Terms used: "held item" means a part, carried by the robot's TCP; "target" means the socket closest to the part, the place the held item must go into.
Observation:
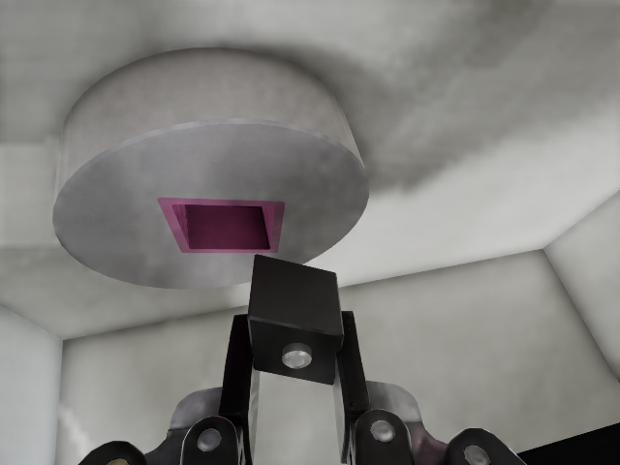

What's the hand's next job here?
Swing the part's rear end 11° right and 24° farther from the camera, pivoting on its leading end. Shift the part 17 mm left and 20 mm closer to the camera. Then push it straight in.
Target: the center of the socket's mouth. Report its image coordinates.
(228,230)
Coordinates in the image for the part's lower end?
(294,289)
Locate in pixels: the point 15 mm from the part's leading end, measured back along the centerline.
(294,326)
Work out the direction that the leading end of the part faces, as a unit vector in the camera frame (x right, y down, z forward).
[-0.03, -0.62, 0.79]
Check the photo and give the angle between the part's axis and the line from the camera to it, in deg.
46
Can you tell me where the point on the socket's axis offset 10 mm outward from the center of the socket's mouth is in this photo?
(232,260)
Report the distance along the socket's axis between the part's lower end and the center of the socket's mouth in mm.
15 mm
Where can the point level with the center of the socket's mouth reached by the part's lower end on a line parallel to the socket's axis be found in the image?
(285,248)
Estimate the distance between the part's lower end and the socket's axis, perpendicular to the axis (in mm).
26
